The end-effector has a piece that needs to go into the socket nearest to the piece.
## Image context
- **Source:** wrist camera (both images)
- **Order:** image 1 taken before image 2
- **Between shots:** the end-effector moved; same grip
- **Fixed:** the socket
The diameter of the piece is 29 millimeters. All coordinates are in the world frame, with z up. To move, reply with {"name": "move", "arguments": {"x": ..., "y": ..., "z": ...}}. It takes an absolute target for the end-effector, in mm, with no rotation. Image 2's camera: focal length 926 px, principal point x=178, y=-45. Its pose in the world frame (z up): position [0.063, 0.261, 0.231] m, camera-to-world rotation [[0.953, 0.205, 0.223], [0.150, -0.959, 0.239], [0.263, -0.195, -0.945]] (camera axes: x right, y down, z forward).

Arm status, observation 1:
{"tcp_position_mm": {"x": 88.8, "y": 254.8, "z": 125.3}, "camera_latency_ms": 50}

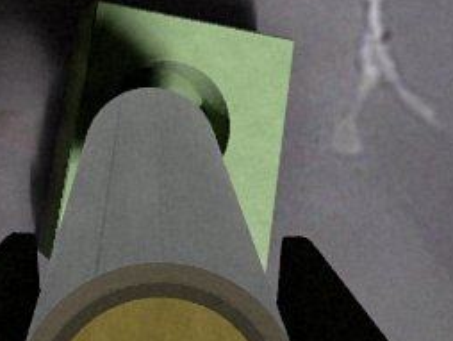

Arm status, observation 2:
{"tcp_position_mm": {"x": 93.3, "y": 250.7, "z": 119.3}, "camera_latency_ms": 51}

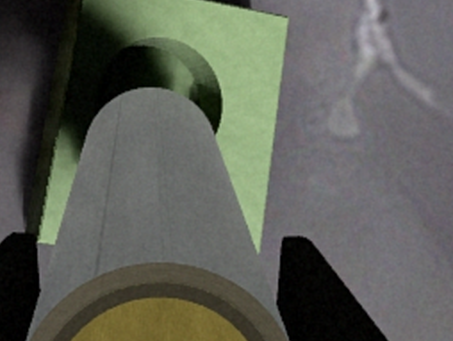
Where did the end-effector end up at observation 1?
{"x": 88.8, "y": 254.8, "z": 125.3}
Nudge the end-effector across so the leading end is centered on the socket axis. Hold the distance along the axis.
{"name": "move", "arguments": {"x": 94.7, "y": 262.1, "z": 119.3}}
